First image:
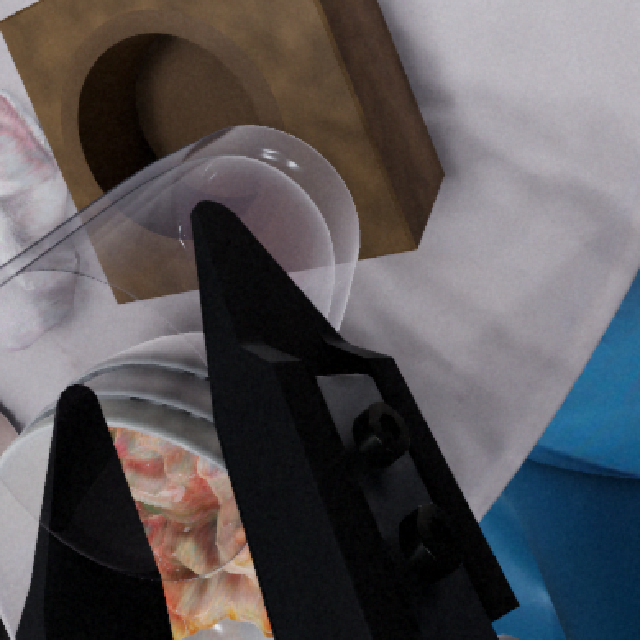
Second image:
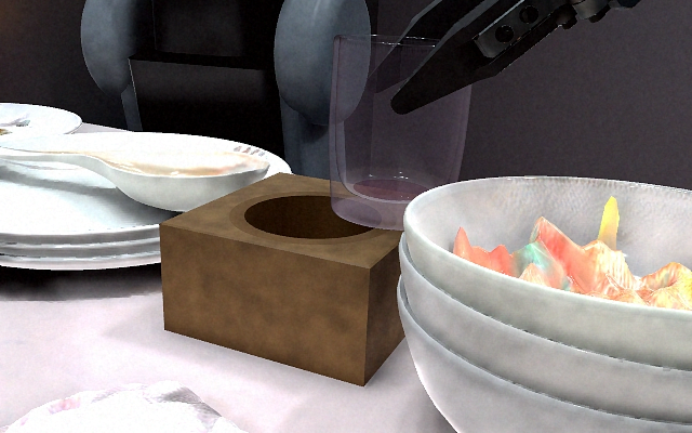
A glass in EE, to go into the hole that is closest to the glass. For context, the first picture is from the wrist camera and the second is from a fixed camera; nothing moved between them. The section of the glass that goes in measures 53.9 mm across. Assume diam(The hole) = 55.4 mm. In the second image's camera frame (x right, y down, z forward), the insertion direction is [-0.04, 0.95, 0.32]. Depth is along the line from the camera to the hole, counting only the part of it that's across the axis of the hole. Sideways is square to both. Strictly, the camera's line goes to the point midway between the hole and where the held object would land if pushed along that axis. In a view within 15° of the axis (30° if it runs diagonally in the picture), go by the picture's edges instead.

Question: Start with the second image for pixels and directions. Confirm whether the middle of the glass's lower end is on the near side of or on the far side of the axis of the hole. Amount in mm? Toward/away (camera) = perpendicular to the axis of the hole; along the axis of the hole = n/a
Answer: Far side, 6.6 mm
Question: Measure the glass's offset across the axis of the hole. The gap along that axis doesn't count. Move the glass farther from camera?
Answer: No
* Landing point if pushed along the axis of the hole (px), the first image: (263, 217)
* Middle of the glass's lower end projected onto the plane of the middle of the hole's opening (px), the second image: (389, 213)
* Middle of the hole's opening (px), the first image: (165, 139)
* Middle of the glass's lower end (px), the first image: (262, 218)
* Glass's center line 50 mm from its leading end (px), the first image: (157, 347)
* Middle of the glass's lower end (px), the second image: (389, 211)
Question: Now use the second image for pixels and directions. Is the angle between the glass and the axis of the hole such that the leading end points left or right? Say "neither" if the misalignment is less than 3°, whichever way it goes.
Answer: neither
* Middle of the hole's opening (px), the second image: (313, 215)
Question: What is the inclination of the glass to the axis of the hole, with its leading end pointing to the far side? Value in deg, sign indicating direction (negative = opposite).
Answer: -1
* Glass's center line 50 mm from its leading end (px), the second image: (400, 90)
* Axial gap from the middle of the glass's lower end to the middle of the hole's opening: 0.7 mm
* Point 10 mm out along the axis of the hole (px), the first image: (143, 153)
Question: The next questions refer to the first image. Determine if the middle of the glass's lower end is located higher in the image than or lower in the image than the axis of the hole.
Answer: Lower
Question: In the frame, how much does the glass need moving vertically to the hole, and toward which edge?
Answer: 30.7 mm, toward the top edge
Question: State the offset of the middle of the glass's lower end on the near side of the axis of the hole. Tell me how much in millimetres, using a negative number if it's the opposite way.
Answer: 8.8
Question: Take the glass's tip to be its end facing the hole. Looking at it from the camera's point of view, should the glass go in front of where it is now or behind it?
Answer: behind
